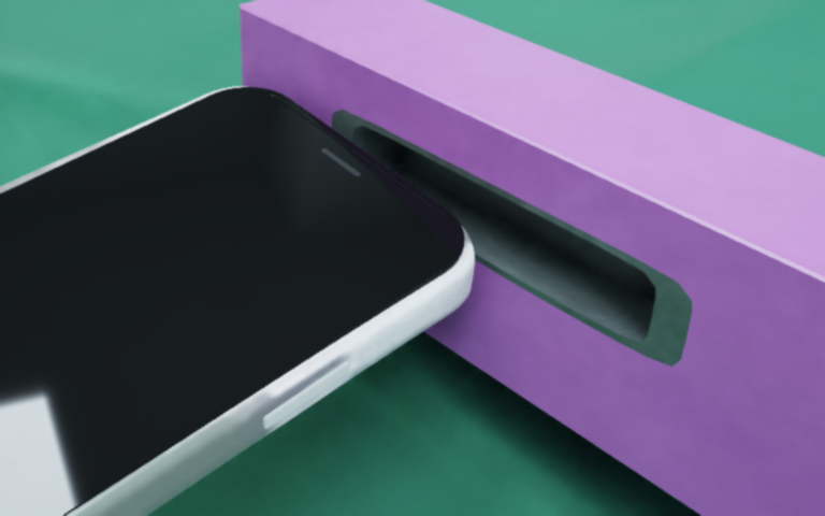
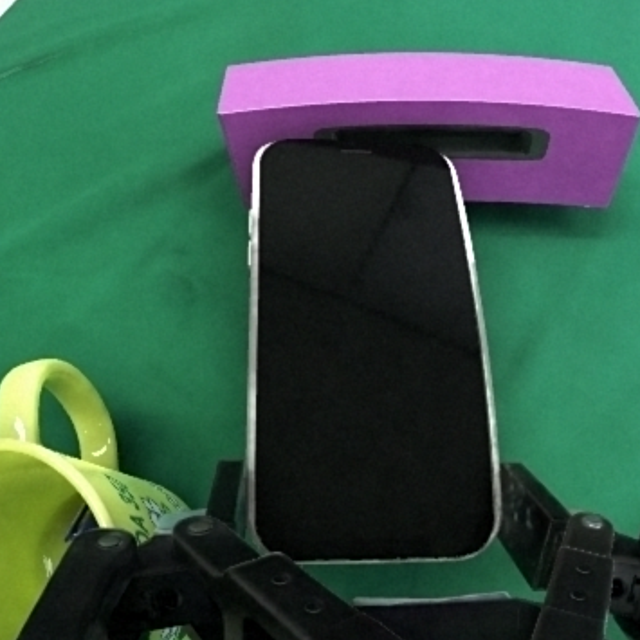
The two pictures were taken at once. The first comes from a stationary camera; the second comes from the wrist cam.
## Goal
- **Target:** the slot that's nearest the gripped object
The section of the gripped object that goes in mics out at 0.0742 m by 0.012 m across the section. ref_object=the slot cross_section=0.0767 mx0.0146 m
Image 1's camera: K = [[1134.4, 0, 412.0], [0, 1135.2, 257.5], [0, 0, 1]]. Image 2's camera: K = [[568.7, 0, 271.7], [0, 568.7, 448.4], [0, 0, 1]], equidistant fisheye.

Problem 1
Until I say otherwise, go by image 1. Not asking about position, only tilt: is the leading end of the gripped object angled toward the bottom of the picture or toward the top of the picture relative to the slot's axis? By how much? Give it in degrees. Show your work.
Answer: Leading end at (369, 170)
50 mm back along its center line: (158, 284)
If it were straight, that would be at (150, 248)
The difference has a component of 36.9 px toward the bottom of the picture
At about 5.71 px/mm, that's 36.9 / 5.71 = 6.5 mm
Its tail end leans asin(6.5 / 50) = 7° that way, so its leading end points toward the top of the picture
So: 7 degrees up
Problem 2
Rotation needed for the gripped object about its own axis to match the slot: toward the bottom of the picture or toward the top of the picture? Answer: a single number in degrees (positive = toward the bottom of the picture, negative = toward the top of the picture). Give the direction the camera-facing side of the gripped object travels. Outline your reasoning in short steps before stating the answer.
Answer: Across its leading end, its midline runs from (278, 105) to (473, 245)
Matched to the slot, that would run from (280, 123) to (473, 226)
So it's rolled about 9° toward the bottom of the picture
So: -9
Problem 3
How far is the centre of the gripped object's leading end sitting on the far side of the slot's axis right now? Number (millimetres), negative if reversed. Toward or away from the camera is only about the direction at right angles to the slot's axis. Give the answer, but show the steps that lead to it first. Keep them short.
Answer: Image 1: leading end at (369, 170), slot at (485, 224)
Image 2: leading end at (353, 147), slot at (434, 141)
Let g be the gap along the axis, d the offset away from image 1's camera, and s the offset downward in image 1
s ≈ -17.6 mm
In image 1 it looks 17.1 mm out along the axis: 0.76 g + 0.65 d + 0.04 s = 17.1
In image 2 it looks -30.1 mm across the axis (right is positive): -0.91 d + 0.41 s = -30.1
Solving: g = 1.9 mm, d = 25.1 mm
So: 25.1
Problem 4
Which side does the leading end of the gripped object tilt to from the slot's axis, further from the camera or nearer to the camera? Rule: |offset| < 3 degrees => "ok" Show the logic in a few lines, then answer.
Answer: If it were straight, the gripped object would be seen about 54° from end-on
It's seen about 58° from end-on
Its tail end leans 58 - 54 = 4° further from the camera, so its leading end points nearer to the camera
So: nearer
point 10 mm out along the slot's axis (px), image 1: (445, 241)
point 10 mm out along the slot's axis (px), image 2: (437, 158)
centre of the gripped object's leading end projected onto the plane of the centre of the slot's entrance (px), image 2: (353, 144)
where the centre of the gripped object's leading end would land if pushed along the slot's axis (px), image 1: (377, 168)
